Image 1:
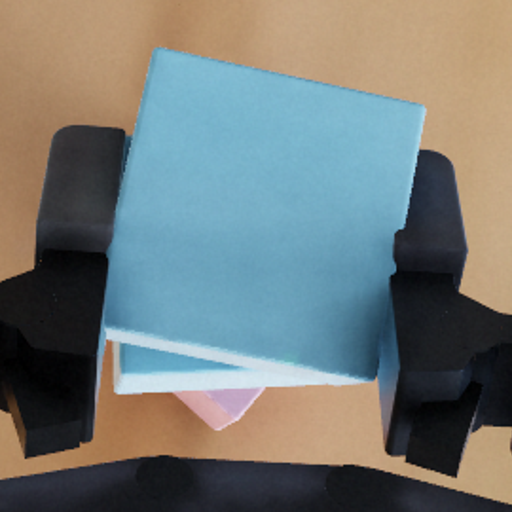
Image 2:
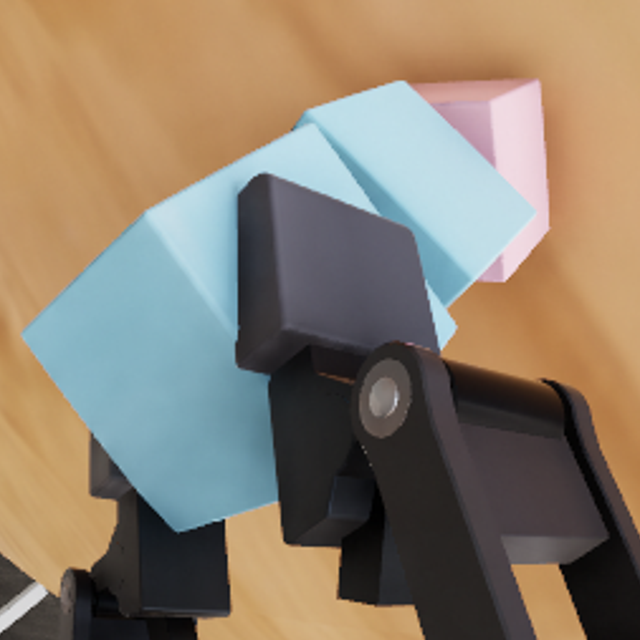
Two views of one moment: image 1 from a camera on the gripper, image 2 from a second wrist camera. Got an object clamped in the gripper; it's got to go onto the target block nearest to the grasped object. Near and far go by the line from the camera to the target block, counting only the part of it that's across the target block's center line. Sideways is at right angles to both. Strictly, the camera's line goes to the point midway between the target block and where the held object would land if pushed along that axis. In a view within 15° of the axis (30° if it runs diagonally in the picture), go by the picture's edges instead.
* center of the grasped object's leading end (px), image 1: (244,240)
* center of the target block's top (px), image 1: (239,248)
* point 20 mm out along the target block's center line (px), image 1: (258,220)
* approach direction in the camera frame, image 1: [-0.17, 0.29, 0.94]
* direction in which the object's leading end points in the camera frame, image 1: [-0.13, 0.23, 0.96]
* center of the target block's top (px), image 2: (324,266)
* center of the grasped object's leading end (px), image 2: (305,276)
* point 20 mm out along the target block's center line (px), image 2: (236,326)
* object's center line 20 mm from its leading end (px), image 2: (214,352)
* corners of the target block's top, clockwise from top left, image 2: (303,107), (477,279), (341,406), (199,257)
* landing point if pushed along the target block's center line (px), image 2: (322,264)
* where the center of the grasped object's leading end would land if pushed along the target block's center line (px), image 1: (240,246)
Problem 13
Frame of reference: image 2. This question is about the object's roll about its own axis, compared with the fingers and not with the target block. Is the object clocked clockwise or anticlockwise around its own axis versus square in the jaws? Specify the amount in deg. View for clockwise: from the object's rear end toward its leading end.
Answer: 8.0 degrees clockwise
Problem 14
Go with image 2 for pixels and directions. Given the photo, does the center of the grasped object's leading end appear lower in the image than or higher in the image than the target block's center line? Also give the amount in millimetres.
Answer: 0 mm
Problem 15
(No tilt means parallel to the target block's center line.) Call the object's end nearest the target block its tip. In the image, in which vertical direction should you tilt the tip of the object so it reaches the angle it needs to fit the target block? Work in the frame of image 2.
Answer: Down
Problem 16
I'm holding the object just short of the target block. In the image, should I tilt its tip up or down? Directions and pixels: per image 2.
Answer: Down
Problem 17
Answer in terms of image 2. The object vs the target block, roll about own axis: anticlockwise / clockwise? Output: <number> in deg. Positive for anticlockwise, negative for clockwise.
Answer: -13.9
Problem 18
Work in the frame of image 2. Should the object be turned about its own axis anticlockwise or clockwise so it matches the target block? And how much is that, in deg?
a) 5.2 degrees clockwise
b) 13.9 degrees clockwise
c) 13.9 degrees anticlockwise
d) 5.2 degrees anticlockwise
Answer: c
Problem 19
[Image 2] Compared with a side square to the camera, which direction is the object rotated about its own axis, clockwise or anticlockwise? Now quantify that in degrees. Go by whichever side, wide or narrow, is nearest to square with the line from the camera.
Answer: 6.0 degrees clockwise
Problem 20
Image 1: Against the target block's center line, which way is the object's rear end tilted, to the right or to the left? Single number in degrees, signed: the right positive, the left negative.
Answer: -2.4
